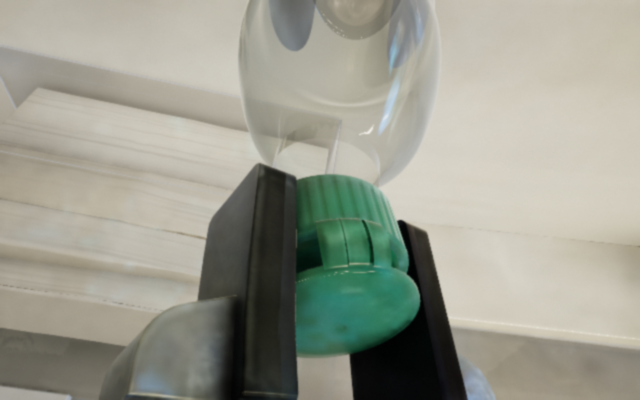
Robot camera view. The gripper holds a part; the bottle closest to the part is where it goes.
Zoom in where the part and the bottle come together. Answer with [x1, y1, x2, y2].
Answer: [160, 10, 550, 400]
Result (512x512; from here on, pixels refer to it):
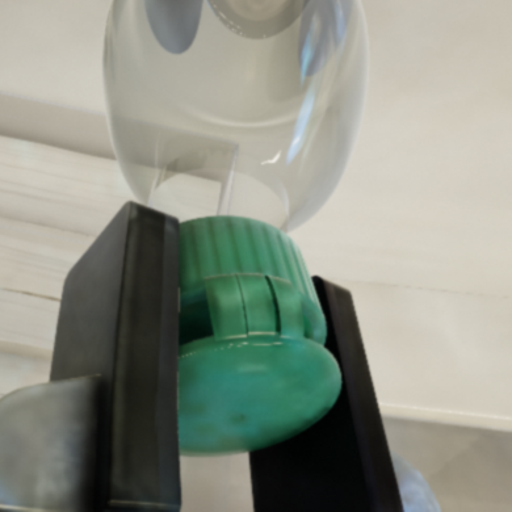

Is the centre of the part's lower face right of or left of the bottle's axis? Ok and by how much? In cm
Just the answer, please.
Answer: Right, 0.05 cm

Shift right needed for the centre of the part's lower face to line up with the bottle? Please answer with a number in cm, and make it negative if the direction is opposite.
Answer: -0.05

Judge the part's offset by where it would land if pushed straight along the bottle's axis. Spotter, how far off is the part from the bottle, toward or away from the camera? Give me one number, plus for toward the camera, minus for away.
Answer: -2.8 mm

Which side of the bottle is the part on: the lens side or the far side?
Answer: the far side

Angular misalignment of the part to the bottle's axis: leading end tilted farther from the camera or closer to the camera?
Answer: Farther

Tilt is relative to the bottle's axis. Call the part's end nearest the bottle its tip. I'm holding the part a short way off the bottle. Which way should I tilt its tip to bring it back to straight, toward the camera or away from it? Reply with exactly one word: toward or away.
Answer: toward

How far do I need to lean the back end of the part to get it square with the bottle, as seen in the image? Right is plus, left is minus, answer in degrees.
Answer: -13.7°

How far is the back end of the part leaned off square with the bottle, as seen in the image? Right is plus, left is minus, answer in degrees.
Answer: 13.7°
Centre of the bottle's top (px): (219, 204)
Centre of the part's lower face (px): (211, 287)
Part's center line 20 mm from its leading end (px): (233, 403)
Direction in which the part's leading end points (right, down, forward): [-0.14, -0.70, 0.70]
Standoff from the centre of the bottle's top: 1.54 cm
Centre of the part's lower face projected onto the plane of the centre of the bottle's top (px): (220, 215)
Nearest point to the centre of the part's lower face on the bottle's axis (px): (209, 276)
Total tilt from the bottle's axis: 15.0°
